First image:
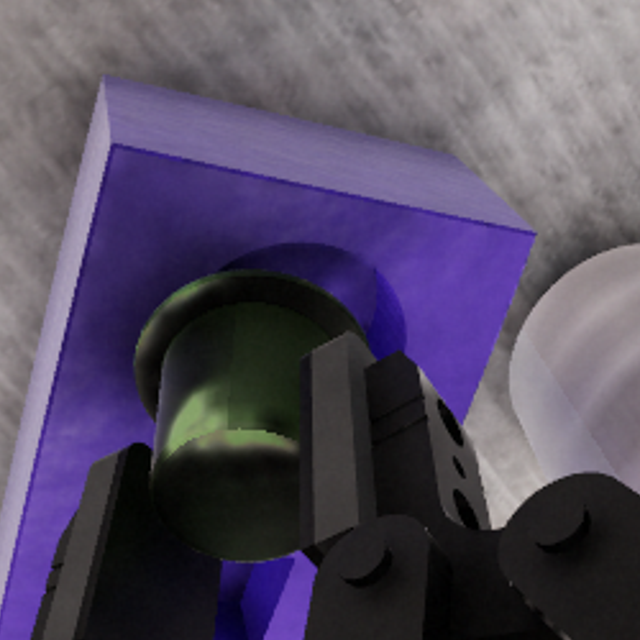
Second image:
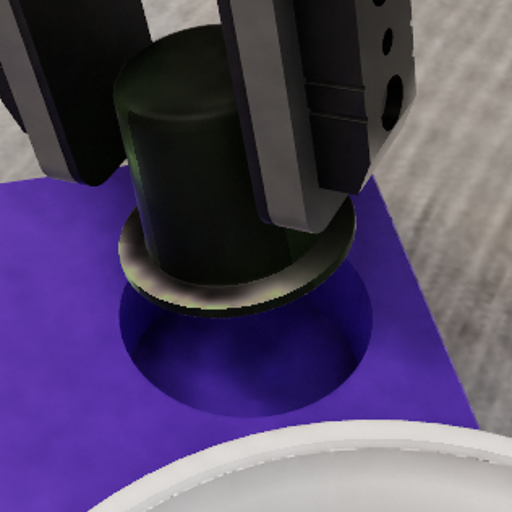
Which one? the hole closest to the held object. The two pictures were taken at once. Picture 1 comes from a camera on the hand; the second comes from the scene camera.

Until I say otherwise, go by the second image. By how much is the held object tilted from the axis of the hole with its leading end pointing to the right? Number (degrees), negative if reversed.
10
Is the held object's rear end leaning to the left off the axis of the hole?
Yes
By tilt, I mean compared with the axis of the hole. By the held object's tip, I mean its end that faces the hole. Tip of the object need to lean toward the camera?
No
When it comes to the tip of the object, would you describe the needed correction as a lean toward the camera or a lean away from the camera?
Away
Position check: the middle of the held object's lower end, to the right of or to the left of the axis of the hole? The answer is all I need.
Left
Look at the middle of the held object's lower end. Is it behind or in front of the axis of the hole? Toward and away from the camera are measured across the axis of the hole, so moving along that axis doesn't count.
Behind
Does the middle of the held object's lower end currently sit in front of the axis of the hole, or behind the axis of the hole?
Behind
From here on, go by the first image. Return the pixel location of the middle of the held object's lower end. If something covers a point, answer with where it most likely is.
(253, 370)
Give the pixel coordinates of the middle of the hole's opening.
(290, 352)
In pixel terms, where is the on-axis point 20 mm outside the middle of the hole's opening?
(318, 421)
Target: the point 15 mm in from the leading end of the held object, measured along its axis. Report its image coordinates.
(249, 434)
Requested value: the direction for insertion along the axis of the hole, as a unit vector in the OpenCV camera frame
[-0.12, -0.27, 0.96]
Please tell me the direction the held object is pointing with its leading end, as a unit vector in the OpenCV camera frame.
[0.07, -0.36, 0.93]
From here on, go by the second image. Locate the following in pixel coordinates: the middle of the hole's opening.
(245, 310)
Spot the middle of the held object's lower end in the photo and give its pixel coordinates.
(237, 235)
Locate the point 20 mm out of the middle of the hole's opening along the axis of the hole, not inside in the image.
(248, 216)
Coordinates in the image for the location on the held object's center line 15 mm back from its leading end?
(219, 151)
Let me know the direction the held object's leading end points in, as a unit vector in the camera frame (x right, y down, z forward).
[0.18, 0.73, 0.66]
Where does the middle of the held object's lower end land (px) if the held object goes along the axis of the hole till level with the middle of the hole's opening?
(236, 272)
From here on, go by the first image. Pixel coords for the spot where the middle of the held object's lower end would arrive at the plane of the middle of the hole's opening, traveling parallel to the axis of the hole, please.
(244, 343)
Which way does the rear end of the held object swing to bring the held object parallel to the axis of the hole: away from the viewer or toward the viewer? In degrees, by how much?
2° toward
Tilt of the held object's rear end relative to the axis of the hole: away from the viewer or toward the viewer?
Away
